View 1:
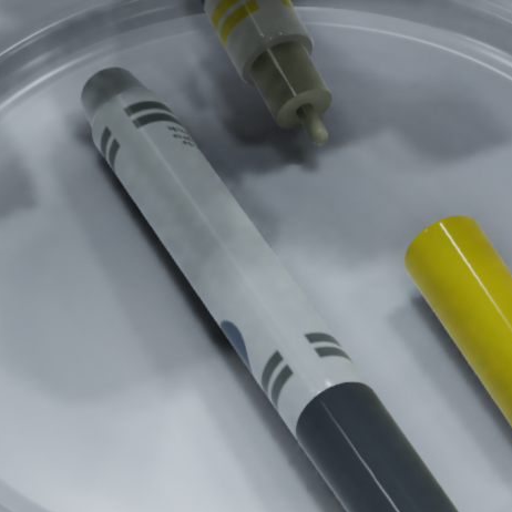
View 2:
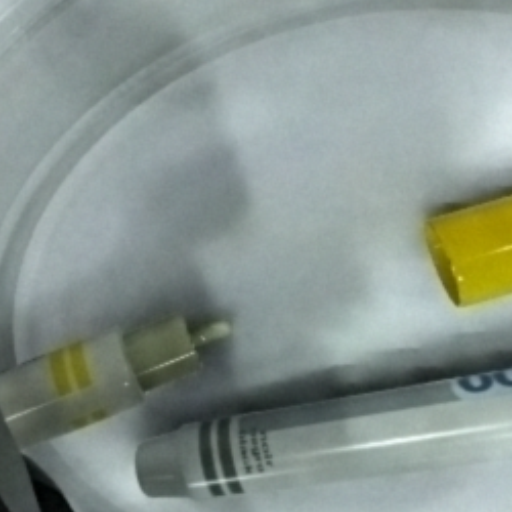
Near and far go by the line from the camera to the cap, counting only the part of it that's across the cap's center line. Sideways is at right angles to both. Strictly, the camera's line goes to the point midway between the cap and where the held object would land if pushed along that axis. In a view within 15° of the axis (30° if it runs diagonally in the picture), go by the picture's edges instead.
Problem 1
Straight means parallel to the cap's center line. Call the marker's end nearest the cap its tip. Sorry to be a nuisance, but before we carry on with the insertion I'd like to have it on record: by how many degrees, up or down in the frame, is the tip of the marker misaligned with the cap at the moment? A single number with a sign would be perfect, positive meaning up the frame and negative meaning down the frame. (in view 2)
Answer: +5.4°

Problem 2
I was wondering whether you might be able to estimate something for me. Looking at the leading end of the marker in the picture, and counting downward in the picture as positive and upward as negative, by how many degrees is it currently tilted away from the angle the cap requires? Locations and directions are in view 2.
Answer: -5.4°

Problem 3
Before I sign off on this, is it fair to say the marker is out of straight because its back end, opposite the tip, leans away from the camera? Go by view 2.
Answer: No

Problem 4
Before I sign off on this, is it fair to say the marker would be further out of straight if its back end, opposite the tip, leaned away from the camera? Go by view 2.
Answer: No

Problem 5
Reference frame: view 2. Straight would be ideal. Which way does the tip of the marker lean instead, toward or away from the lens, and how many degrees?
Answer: Away from the lens, 7.4°

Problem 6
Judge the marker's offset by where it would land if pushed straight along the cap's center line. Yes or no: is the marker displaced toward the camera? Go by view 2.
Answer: No

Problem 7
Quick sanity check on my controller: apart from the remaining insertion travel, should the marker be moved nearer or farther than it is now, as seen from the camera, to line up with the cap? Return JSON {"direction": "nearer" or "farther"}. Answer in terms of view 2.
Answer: {"direction": "nearer"}
